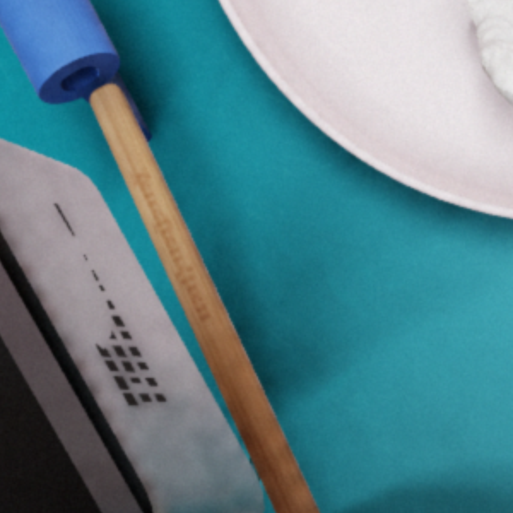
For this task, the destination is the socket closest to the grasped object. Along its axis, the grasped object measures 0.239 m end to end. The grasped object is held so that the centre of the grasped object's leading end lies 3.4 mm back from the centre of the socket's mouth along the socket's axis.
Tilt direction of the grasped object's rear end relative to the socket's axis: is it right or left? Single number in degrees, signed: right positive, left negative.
-3
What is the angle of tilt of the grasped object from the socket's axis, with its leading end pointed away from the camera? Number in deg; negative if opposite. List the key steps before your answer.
If it were straight, the grasped object would be seen about 69° from end-on
It's seen about 51° from end-on
Its rear end leans 69 - 51 = 18° closer to the camera, so its leading end points farther from the camera
Answer: 18
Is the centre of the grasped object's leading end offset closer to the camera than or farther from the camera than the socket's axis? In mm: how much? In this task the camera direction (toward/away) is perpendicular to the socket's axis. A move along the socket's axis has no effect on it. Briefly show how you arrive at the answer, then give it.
Leading end at [105, 94], socket at [80, 78]
Gap along the axis ≈ 3.4 mm
Pushed straight in, it lands at [97, 79]
Its miss has a component of 8.3 px farther from the camera
Scale that way ≈ 2.05 px/mm
Offset = 8.3 / 2.05 = 4.0 mm
Answer: 4.0 mm farther
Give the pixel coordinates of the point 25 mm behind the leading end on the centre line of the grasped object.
[150, 193]
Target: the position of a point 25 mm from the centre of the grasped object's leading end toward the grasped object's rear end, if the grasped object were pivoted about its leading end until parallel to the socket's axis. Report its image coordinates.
[163, 205]
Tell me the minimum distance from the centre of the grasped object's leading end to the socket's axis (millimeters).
5.1
